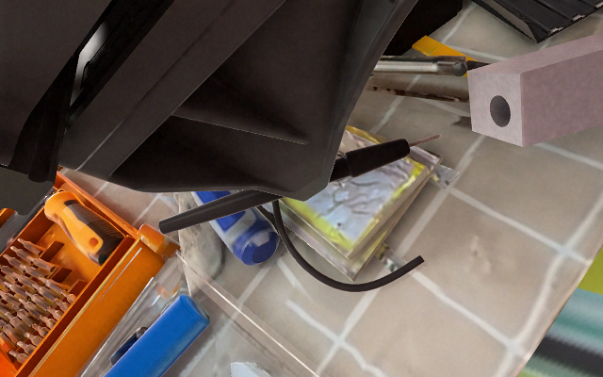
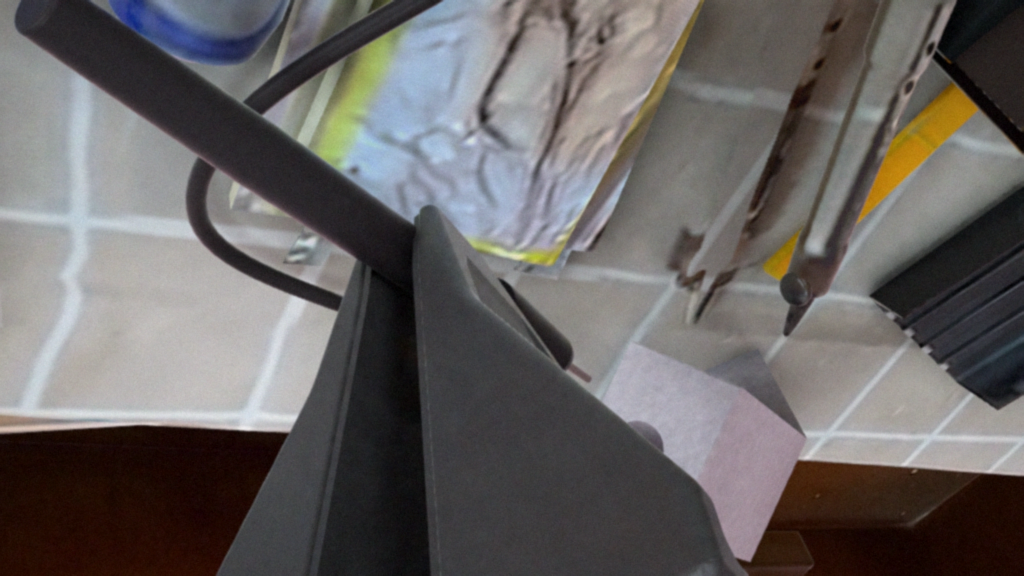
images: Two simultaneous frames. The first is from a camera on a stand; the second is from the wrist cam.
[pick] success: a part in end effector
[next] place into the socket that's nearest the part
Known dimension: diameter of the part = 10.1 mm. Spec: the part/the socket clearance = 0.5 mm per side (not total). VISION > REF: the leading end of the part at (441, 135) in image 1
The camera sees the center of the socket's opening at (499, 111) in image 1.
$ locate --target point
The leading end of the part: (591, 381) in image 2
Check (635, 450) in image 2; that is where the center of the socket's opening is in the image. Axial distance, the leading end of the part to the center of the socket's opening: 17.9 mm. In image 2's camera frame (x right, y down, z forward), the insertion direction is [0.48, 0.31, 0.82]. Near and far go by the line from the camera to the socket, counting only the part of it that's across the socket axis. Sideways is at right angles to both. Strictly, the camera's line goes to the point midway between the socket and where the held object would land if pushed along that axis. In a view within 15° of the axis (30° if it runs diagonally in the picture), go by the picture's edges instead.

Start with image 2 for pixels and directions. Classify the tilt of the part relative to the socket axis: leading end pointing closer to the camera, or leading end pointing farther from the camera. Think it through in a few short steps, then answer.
Leading end at (591, 381)
50 mm back along its center line: (430, 272)
If it were straight, that would be at (438, 294)
The difference has a component of 17.4 px farther from the camera
At about 5.83 px/mm, that's 17.4 / 5.83 = 3.0 mm
Its rear end leans asin(3.0 / 50) = 3° that way, so its leading end points closer to the camera
=> Closer
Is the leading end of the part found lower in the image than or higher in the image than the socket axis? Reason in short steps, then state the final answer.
Leading end at (591, 381), socket at (635, 450)
Gap along the axis ≈ 17.9 mm
Pushed straight in, it lands at (630, 403)
Its miss has a component of 40.0 px up in the image
Scale that way ≈ 5.35 px/mm
Offset = 40.0 / 5.35 = 7.5 mm
=> Higher
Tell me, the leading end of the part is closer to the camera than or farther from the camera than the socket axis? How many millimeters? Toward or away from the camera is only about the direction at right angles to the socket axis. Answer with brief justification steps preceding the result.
Image 2: leading end at (591, 381), socket at (635, 450)
Image 1: leading end at (441, 135), socket at (499, 111)
Let g be the gap along the axis, d the offset away from image 2's camera, and s the offset downward in image 2
s ≈ -7.5 mm
In image 2 it looks 11.6 mm out along the axis: 0.41 g + 0.91 d + 0.04 s = 11.6
In image 1 it looks 19.8 mm out along the axis: 0.85 g + 0.17 d - 0.5 s = 19.8
Solving: g = 17.9 mm, d = 5.0 mm
=> Farther, 5.0 mm
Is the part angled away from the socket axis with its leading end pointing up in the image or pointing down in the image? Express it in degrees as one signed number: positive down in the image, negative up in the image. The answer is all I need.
3
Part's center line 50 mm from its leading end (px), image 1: (313, 177)
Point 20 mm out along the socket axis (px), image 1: (444, 127)
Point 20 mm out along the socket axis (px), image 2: (590, 429)
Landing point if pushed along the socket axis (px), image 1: (487, 121)
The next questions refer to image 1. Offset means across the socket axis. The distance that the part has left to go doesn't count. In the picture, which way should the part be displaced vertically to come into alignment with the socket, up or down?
Up
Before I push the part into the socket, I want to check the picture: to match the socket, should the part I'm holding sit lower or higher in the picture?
higher
